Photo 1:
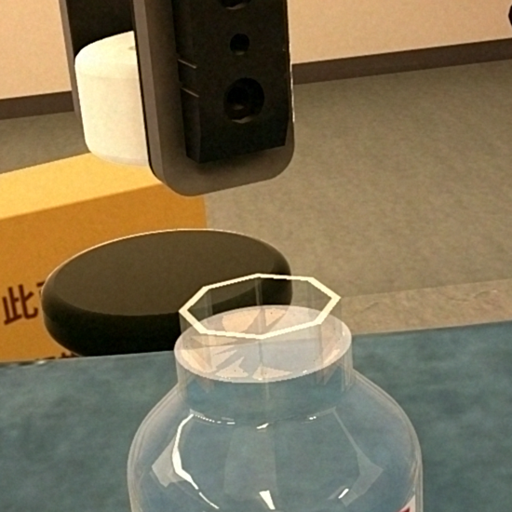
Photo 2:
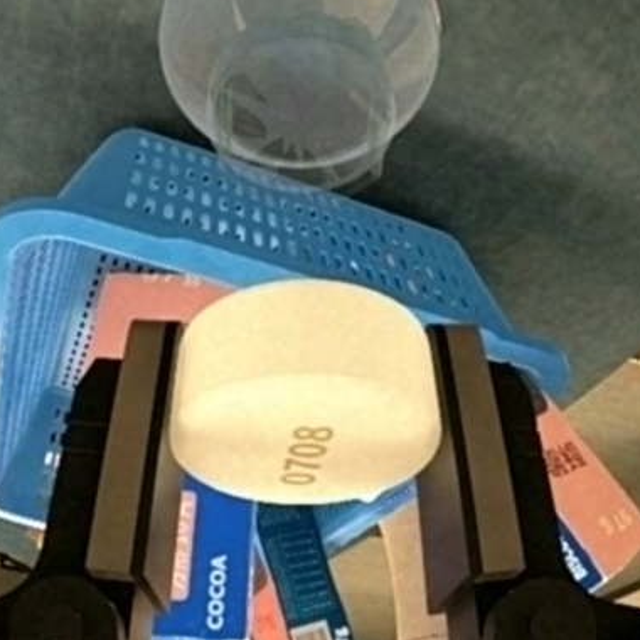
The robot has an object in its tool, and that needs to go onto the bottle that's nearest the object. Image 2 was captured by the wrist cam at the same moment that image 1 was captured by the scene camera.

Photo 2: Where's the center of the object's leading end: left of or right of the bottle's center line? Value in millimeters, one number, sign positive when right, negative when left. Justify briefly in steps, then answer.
Leading end at [303, 355], bottle at [301, 148]
Gap along the axis ≈ 34.5 mm
Pushed straight on, it lands at [302, 194]
Its miss has a component of 0.6 px right
Scale that way ≈ 5.74 px/mm
Offset = 0.6 / 5.74 = 0.1 mm
So: 0.1
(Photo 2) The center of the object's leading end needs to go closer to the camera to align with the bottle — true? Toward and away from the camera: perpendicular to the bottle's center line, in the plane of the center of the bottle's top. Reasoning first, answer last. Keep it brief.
Photo 2: leading end at [303, 355], bottle at [301, 148]
Photo 1: leading end at [190, 137], bottle at [259, 304]
Let g be the gap along the axis, d the offset away from photo 2's camera, and s the offset to the right in photo 2
s ≈ 0.1 mm
In photo 2 it looks 29.5 mm out along the axis: 0.62 g + 0.79 d = 29.5
In photo 1 it looks 29.7 mm out along the axis: 0.92 g - 0.17 d - 0.36 s = 29.7
Solving: g = 34.3 mm, d = 10.5 mm
So: Yes
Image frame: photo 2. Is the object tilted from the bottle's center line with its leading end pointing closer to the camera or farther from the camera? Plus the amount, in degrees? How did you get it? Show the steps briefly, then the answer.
If it were straight, the object would be seen about 56° from end-on
It's seen about 56° from end-on
Its back end leans 56 - 56 = 0°
So: 0°
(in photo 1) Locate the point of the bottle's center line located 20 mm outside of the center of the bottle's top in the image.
[250, 203]
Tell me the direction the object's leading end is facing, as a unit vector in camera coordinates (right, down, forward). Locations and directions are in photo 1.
[0.11, 0.89, 0.44]
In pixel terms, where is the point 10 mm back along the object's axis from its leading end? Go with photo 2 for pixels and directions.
[304, 415]
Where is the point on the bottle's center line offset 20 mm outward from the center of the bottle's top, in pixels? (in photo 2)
[302, 232]
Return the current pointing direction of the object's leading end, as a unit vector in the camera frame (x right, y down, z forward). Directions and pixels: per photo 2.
[0.03, -0.72, 0.69]
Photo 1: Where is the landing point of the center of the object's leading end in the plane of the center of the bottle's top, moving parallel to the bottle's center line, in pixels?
[209, 318]
